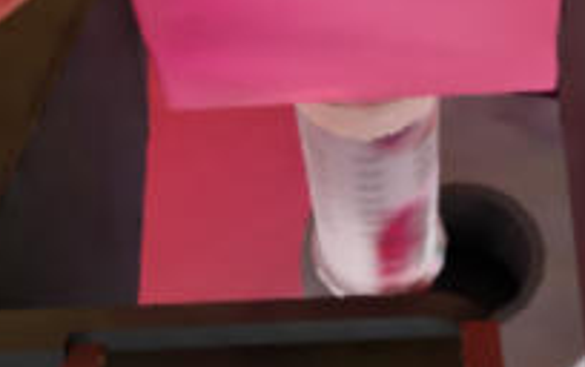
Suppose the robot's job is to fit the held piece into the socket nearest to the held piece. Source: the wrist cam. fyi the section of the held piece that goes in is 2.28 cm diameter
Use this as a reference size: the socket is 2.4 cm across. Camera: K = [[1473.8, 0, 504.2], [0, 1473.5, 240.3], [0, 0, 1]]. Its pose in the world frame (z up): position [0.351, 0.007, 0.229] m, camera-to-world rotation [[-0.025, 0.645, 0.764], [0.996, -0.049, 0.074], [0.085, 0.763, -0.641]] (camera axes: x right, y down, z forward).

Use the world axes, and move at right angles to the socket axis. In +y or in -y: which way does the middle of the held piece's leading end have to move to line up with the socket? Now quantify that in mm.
+y, 14.6 mm
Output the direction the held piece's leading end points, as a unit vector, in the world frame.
[0.97, 0.01, -0.26]
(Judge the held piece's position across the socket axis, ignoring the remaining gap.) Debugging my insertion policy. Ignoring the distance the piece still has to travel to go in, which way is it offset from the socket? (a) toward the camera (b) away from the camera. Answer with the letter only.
b
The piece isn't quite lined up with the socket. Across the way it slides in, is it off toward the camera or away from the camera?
away
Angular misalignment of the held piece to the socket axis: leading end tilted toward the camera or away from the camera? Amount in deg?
0 deg
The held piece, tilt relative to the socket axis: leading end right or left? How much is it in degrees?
0 deg
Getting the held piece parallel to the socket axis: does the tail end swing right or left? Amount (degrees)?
0 deg
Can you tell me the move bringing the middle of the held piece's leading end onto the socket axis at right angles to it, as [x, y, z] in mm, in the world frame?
[0.4, 14.6, 1.4]
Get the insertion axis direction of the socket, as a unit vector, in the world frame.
[0.97, 0.00, -0.25]
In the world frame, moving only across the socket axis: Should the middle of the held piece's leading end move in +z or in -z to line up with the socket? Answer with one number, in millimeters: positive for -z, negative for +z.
-1.4
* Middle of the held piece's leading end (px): (379, 249)
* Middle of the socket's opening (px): (463, 255)
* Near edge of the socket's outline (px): (464, 319)
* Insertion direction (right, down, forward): [-0.05, 0.43, 0.90]
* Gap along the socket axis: 1.2 mm
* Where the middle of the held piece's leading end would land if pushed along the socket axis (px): (379, 252)
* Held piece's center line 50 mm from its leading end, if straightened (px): (369, 103)
